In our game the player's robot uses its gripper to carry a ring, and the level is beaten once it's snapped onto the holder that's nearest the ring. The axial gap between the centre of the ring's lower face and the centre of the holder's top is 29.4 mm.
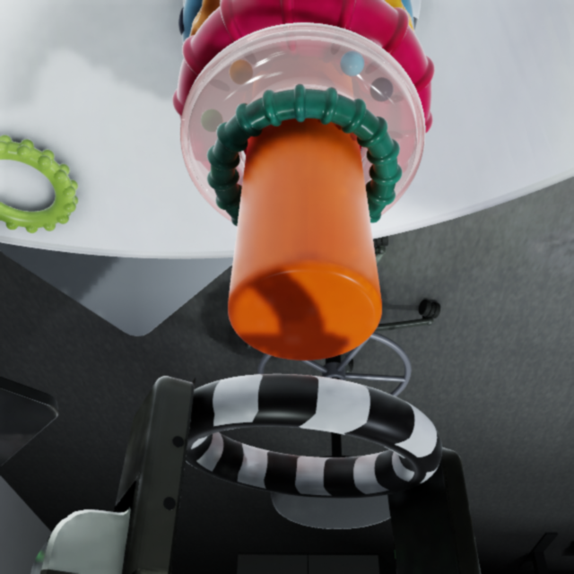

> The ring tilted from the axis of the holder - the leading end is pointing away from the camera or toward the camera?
toward
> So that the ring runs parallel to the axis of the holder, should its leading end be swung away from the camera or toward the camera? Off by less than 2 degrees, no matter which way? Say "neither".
away
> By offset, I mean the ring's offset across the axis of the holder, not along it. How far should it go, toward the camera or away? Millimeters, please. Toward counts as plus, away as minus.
-0.7 mm
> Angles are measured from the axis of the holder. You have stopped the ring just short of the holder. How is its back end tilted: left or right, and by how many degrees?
Left, 5°
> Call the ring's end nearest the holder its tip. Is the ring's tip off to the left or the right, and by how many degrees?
The right, 5°
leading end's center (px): (304, 421)
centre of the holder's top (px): (304, 321)
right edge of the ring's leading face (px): (431, 432)
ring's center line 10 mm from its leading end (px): (300, 465)
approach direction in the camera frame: [0.01, -0.75, 0.66]
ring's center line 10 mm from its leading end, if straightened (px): (304, 462)
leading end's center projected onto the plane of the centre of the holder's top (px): (303, 320)
